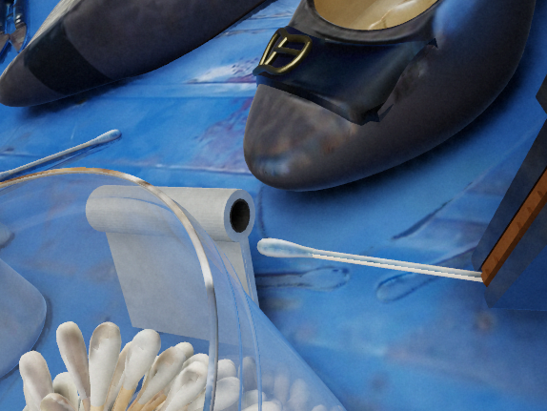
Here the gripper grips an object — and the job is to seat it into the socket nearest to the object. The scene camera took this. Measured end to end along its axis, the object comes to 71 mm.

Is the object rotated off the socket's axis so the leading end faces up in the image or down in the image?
Up

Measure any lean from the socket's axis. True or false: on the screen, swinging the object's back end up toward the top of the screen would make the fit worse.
False

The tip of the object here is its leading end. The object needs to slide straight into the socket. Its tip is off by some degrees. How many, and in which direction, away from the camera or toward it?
7 degrees, toward the camera.

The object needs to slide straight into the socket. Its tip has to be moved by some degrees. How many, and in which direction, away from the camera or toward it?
7 degrees, away from the camera.

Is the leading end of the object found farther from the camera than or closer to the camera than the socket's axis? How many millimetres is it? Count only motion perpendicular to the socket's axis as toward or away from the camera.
5.2 mm farther

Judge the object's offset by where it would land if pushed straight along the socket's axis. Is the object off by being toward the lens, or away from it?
Away from the lens, 5.2 mm.

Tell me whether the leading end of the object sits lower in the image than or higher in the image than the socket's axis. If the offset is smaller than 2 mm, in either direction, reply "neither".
Lower

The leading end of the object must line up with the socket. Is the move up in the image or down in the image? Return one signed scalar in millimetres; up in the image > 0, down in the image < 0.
7.0

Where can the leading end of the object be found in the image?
(258, 245)

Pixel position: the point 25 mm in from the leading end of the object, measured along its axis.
(353, 258)

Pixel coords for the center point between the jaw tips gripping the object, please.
(514, 281)

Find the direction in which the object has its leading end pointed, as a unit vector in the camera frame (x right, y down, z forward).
[-0.95, -0.08, 0.30]

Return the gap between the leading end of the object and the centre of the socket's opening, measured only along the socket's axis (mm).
2.6

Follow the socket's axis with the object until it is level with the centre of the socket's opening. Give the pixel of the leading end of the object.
(249, 244)

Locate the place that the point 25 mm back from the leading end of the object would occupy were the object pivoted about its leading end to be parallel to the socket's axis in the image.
(349, 252)
